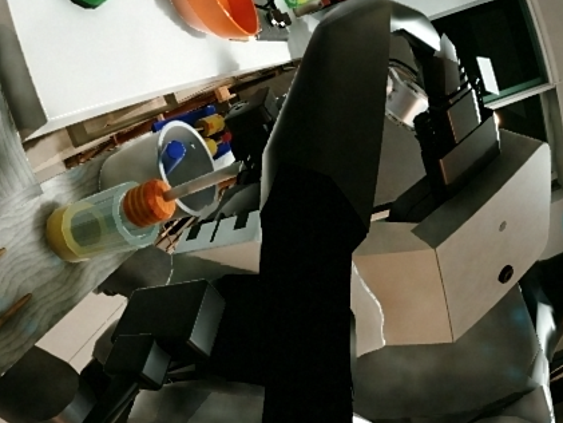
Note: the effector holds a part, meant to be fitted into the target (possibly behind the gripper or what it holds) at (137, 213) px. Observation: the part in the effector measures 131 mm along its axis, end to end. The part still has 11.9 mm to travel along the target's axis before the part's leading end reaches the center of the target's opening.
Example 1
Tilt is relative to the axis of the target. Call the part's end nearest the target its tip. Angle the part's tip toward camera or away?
away

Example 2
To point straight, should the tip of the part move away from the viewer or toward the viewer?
away
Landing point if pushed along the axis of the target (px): (121, 213)
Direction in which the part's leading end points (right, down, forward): [-0.89, 0.36, 0.28]
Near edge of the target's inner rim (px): (120, 219)

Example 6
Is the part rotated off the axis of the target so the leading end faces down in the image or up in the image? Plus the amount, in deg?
3° down
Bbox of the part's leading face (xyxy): [121, 192, 145, 226]
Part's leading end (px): (134, 209)
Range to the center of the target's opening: 24.8 cm
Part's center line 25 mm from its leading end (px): (164, 197)
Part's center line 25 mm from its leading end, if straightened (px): (162, 200)

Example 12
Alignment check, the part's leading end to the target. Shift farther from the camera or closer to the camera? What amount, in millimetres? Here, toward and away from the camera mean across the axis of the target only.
14.4 mm farther

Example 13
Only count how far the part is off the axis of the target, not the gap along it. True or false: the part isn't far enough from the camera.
True
